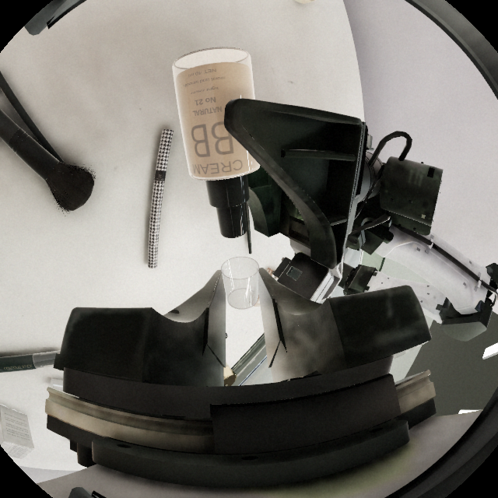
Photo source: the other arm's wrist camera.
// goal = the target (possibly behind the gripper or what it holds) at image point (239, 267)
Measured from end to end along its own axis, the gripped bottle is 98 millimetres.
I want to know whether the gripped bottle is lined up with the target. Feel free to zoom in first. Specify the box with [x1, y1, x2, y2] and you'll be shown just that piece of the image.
[130, 100, 340, 310]
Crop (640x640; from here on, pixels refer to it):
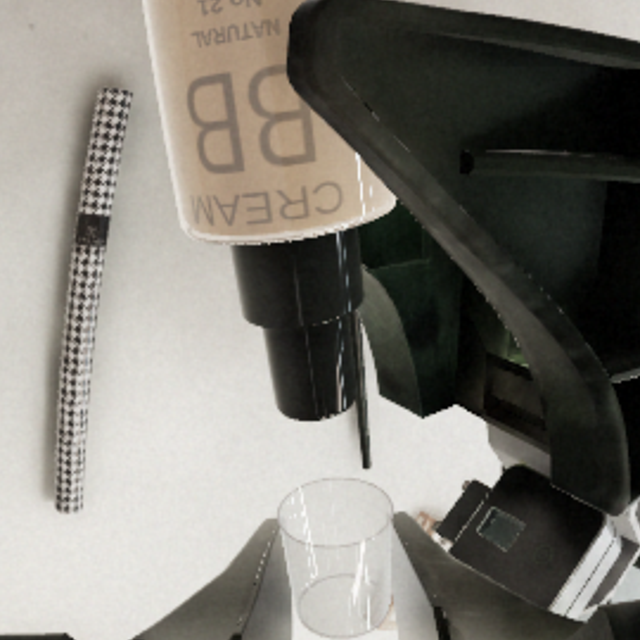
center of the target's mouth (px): (335, 509)
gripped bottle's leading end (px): (316, 402)
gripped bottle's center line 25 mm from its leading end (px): (299, 282)
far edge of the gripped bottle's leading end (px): (315, 383)
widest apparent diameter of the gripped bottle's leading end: 83 px
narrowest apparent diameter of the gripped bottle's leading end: 41 px
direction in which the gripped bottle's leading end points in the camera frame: [0.09, 0.82, 0.57]
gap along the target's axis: 16.6 mm
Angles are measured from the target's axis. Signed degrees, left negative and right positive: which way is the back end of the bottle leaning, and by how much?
-3°
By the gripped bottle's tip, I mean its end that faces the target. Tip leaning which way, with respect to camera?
Away from the camera.
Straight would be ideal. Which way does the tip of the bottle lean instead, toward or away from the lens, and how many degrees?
Away from the lens, 3°
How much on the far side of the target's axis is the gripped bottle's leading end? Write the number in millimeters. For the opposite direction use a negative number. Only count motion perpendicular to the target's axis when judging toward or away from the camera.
13.0
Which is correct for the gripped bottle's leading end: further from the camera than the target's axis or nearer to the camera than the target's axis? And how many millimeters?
13.0 mm further
